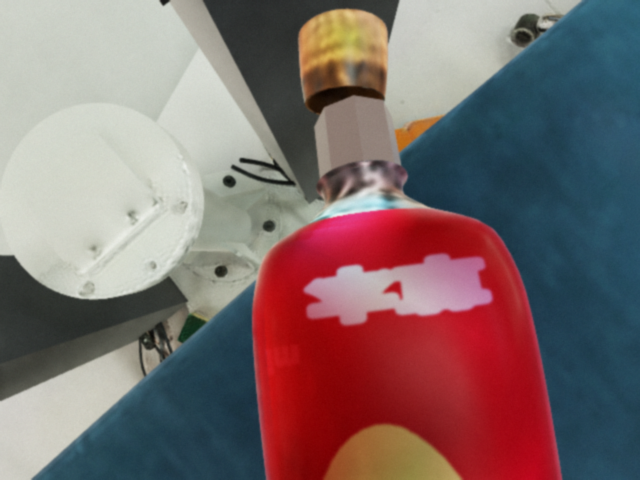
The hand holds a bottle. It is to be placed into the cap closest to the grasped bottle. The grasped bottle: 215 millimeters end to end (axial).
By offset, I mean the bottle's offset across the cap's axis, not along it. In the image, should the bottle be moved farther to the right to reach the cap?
No
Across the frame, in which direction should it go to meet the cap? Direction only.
left
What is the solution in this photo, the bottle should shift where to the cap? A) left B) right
A
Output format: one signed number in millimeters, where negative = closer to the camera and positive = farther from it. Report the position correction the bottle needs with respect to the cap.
10
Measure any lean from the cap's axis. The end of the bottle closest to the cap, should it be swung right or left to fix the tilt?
It should be swung right.
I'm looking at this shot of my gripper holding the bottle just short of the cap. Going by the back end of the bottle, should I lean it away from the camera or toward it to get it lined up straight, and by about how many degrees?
Away from the camera, 17°
